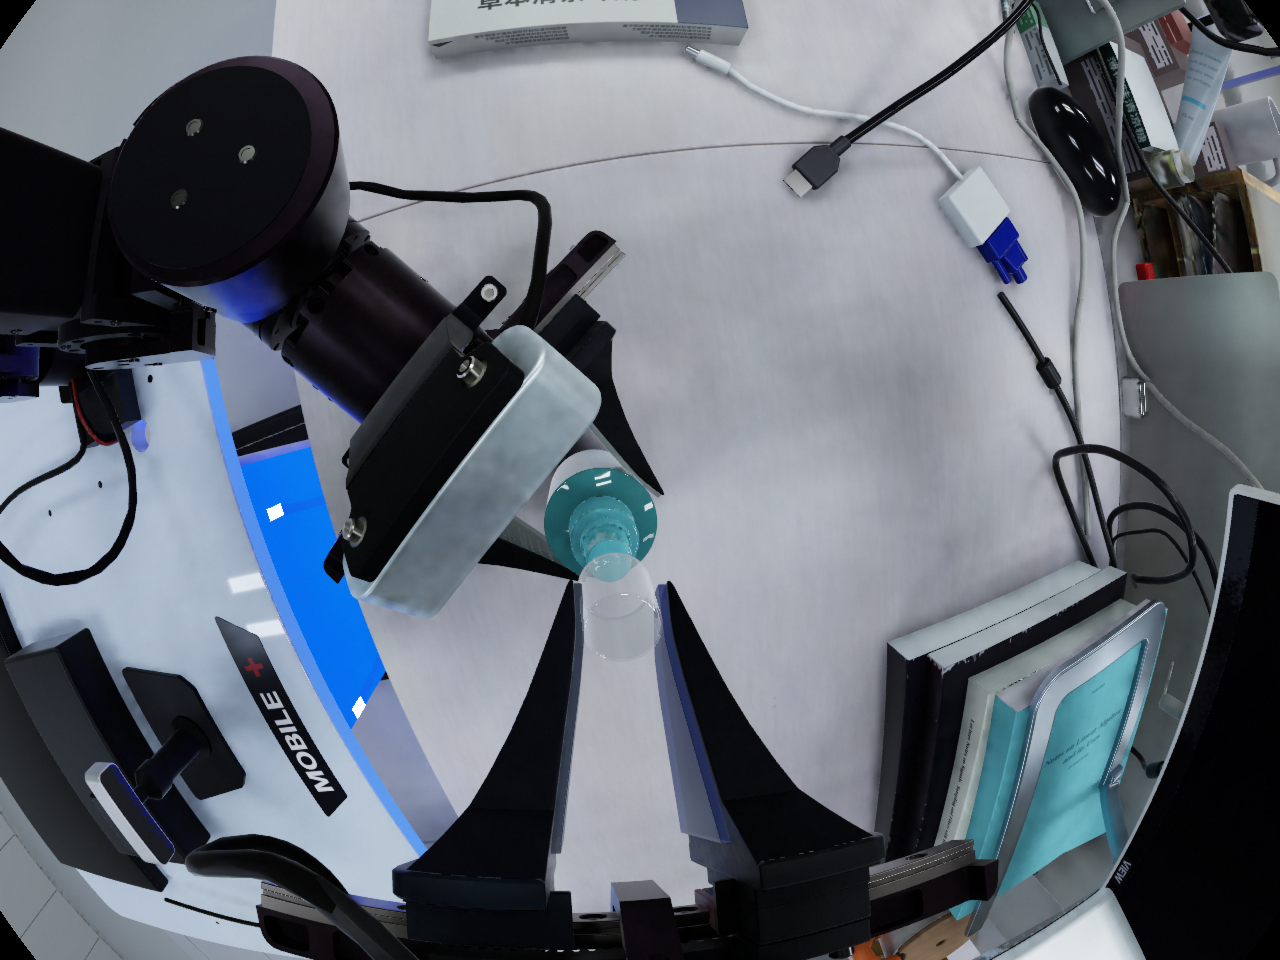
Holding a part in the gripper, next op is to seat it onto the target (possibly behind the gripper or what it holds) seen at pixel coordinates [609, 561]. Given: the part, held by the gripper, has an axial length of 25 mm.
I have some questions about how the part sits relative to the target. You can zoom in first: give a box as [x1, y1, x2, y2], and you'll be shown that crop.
[540, 490, 690, 640]
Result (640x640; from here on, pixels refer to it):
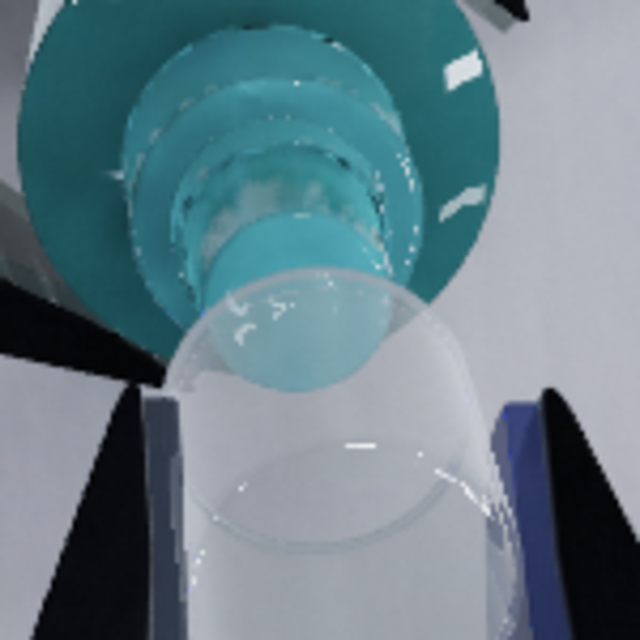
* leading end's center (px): (317, 412)
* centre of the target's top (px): (297, 305)
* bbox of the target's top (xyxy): [201, 212, 392, 396]
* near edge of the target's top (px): (279, 214)
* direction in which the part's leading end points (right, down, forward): [-0.13, -0.22, 0.97]
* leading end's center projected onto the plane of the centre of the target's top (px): (295, 301)
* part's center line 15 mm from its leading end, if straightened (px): (336, 505)

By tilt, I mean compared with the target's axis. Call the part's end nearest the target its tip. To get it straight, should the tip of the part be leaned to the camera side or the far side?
Lean it 2° to the far side.

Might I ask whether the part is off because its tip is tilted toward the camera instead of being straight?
Yes
